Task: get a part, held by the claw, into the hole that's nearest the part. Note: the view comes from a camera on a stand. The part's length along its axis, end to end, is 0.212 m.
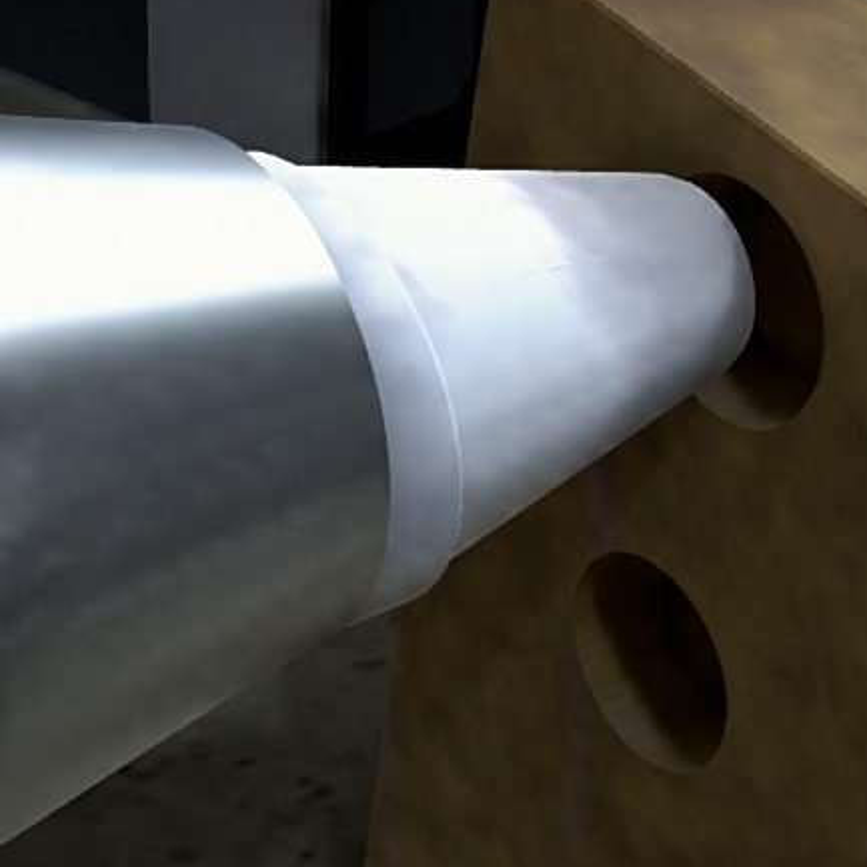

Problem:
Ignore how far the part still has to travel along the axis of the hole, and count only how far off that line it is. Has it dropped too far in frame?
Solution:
No

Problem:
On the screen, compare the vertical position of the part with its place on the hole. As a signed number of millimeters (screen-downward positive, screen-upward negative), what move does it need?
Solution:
+3.1 mm

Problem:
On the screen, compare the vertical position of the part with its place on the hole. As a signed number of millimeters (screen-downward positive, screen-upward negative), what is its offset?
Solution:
-3.1 mm
